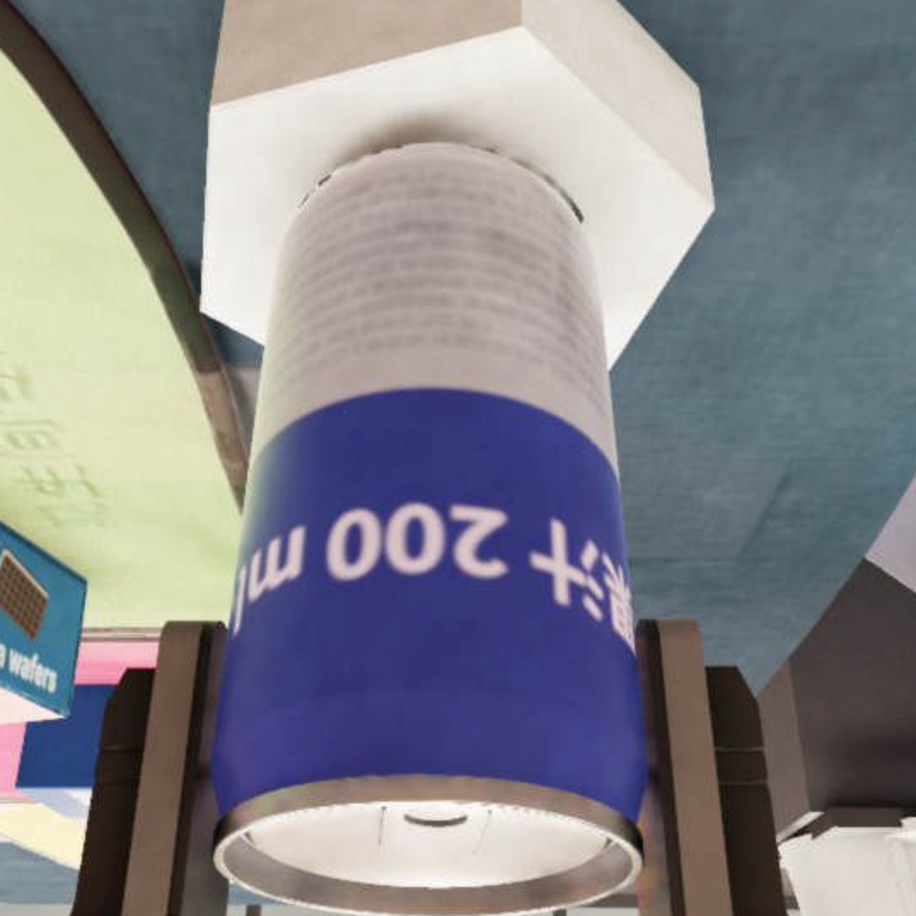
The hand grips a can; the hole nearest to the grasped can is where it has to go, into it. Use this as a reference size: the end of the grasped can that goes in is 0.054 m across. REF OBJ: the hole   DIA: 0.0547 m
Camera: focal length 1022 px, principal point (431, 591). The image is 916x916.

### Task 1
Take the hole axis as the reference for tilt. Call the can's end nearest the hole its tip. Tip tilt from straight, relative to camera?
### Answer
6° away from the camera.
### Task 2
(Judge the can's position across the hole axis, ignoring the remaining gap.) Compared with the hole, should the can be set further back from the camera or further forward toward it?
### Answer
Further back
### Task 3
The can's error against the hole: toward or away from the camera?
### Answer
Toward
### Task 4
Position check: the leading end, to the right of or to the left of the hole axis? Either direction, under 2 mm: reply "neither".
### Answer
neither
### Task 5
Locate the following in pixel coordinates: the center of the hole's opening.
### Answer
(439, 265)
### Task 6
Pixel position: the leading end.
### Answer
(437, 261)
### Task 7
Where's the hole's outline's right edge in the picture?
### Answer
(592, 268)
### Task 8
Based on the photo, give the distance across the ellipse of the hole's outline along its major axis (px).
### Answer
305 px
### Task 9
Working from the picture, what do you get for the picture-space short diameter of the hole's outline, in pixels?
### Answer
216 px
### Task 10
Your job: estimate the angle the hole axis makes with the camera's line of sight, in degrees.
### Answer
48°
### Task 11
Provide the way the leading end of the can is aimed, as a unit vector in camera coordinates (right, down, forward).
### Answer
[0.02, -0.86, 0.50]
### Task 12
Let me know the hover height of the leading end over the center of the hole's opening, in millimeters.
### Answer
5.8 mm
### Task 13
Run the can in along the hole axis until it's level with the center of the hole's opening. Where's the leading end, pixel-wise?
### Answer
(437, 235)
